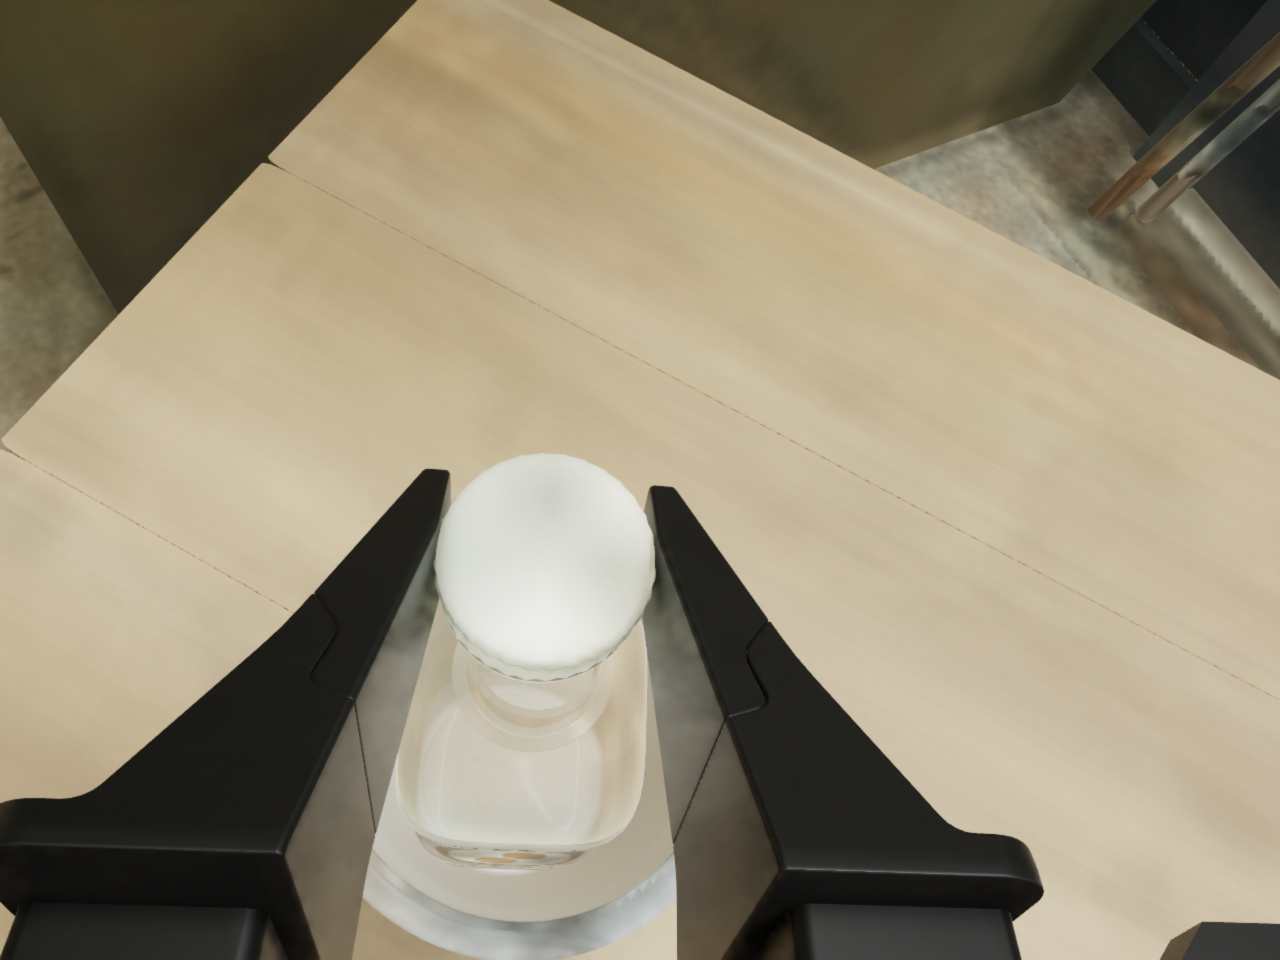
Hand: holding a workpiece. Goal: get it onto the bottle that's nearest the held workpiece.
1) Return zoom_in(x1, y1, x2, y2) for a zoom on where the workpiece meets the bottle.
zoom_in(350, 450, 740, 840)
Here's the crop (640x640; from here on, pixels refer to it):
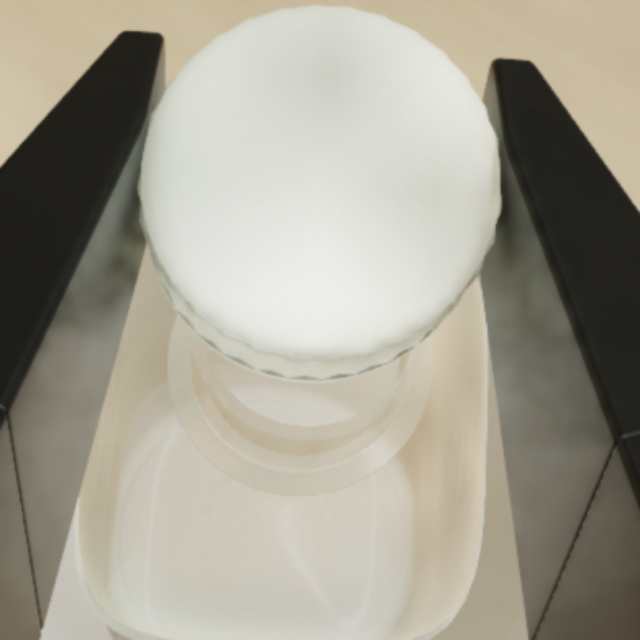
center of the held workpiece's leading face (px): (315, 216)
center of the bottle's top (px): (310, 318)
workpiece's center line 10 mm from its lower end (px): (319, 195)
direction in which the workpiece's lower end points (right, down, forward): [-0.13, 0.28, 0.95]
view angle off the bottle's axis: 14°
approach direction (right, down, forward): [-0.15, 0.39, 0.91]
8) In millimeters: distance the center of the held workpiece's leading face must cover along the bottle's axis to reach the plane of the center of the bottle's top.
Unclear when looking along the axis: roughly 1 to 19 mm. A side view would settle it.
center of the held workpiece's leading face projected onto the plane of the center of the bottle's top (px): (308, 249)
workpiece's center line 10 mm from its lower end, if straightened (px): (321, 183)
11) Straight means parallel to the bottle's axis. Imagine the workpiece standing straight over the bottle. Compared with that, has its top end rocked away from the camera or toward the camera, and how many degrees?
Toward the camera, 7 degrees.
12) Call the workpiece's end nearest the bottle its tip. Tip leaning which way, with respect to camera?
Away from the camera.
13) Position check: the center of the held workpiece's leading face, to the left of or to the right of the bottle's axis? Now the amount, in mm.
left, 2 mm
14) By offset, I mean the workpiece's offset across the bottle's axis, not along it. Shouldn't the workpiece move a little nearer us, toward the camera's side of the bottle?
Yes
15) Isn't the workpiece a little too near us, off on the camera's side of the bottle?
No
